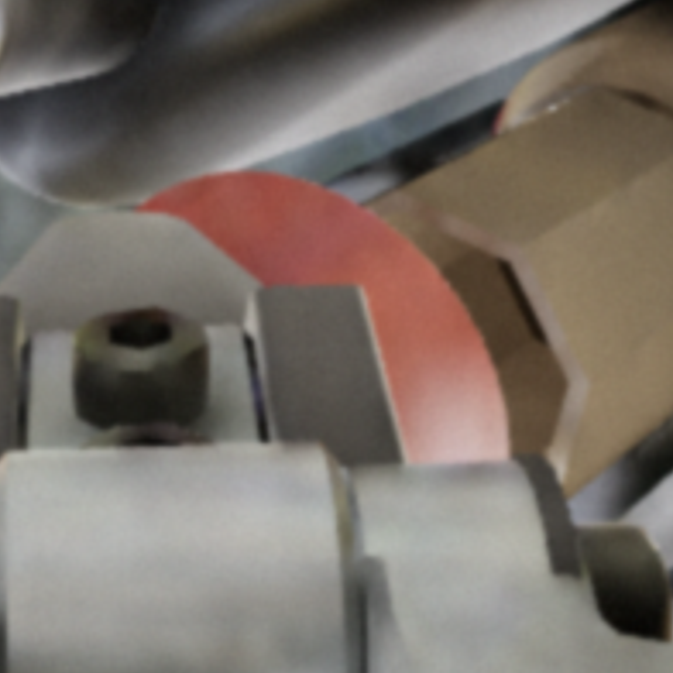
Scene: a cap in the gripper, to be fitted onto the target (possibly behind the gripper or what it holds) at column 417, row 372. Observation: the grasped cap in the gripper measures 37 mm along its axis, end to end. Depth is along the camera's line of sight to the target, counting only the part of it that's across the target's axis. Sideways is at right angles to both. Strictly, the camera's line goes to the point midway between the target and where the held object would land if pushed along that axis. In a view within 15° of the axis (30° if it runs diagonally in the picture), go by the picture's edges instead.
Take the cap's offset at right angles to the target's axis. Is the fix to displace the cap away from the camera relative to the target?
Yes

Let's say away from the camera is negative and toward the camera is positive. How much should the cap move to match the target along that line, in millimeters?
-2 mm

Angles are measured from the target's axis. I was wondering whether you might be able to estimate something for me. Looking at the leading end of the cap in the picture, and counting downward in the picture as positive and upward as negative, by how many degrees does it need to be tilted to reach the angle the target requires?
+5°

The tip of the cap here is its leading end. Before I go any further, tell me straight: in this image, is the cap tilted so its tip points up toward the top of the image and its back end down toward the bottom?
Yes

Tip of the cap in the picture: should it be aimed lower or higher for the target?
lower

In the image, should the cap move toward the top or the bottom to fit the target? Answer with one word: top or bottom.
bottom

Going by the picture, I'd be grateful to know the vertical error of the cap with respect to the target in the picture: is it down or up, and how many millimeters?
Up, 3 mm

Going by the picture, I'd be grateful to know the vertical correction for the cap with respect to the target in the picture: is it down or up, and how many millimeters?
Down, 3 mm
